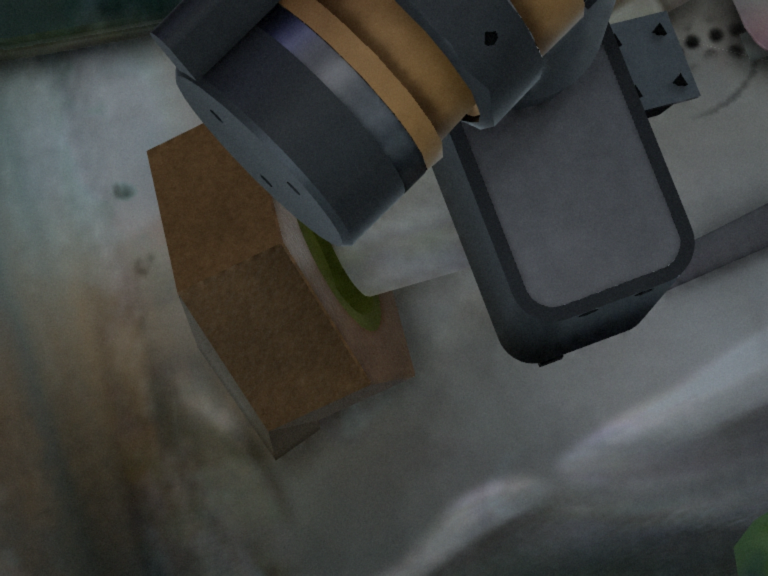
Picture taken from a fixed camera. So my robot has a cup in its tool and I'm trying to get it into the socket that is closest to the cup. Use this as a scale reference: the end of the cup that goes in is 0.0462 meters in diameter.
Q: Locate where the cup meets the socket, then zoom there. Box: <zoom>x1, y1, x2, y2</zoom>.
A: <zoom>220, 100, 490, 370</zoom>
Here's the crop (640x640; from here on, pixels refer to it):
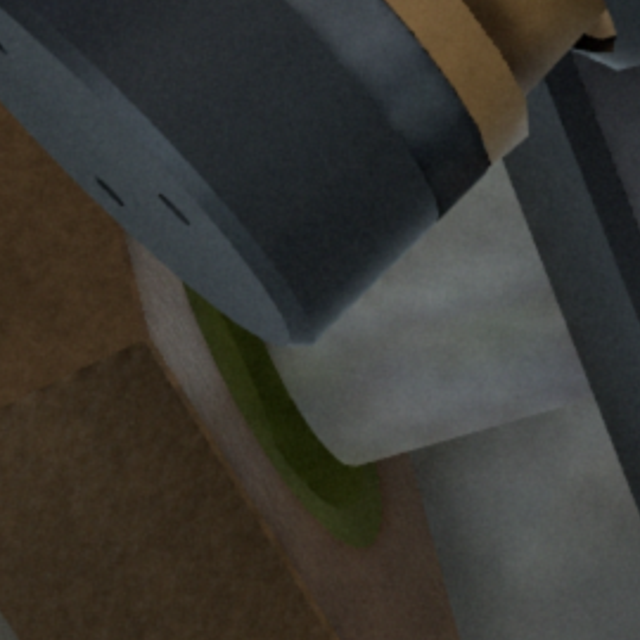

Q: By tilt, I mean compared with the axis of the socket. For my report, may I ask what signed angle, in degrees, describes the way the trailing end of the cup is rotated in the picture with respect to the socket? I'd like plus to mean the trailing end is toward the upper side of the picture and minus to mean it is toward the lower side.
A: -2°

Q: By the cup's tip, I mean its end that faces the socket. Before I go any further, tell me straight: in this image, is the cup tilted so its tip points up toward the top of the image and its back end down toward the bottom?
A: Yes

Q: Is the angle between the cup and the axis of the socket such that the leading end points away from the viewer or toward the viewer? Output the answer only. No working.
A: toward

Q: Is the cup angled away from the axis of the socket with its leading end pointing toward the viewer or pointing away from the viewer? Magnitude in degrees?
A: toward, 2°

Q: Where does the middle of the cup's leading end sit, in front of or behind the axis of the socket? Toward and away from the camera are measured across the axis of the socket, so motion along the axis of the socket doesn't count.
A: behind

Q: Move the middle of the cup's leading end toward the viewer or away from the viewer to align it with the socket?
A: toward
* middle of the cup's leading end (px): (290, 316)
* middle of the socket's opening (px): (270, 336)
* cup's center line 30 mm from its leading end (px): (494, 229)
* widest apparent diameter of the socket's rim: 380 px
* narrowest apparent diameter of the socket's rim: 97 px
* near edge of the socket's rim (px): (225, 358)
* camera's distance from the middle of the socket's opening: 85.5 cm
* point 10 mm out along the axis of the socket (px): (336, 305)
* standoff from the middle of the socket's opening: 3 mm
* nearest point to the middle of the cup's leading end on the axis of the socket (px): (289, 327)
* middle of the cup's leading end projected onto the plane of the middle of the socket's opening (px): (271, 325)
